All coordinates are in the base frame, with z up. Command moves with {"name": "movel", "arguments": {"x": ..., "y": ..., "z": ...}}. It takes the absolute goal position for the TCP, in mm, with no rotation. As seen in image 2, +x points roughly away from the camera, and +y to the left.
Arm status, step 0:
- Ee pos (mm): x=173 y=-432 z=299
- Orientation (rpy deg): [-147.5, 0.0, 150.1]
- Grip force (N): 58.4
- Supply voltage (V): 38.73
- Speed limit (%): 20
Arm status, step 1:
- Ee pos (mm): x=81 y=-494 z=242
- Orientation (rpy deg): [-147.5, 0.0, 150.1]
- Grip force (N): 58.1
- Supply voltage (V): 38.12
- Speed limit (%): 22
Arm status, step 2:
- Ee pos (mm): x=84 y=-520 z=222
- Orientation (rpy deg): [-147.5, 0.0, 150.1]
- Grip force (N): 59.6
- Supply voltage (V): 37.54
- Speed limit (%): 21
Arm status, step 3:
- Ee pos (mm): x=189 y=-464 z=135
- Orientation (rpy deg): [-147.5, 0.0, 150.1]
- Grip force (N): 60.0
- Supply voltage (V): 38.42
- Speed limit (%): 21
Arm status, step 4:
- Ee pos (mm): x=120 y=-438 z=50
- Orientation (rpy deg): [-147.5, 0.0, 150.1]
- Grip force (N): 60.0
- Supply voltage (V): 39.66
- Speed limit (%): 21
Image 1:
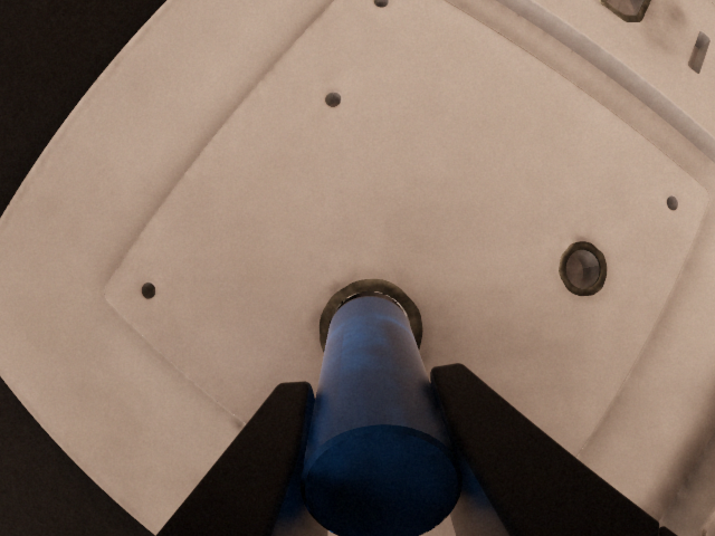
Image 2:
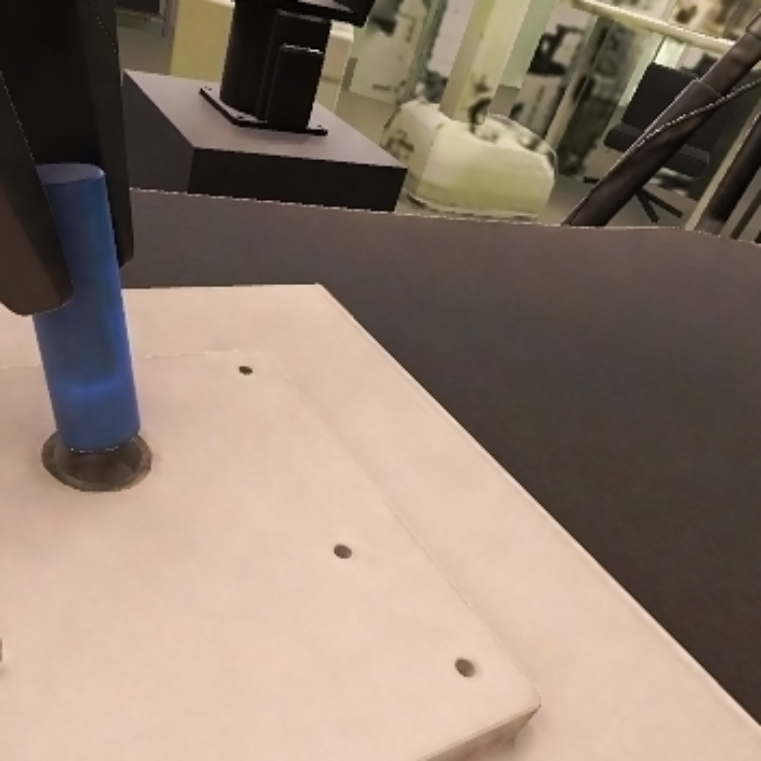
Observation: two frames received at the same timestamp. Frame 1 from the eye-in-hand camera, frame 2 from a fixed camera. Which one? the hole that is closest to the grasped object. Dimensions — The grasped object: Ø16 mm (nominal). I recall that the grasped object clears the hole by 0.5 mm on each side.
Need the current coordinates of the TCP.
x=120 y=-438 z=50
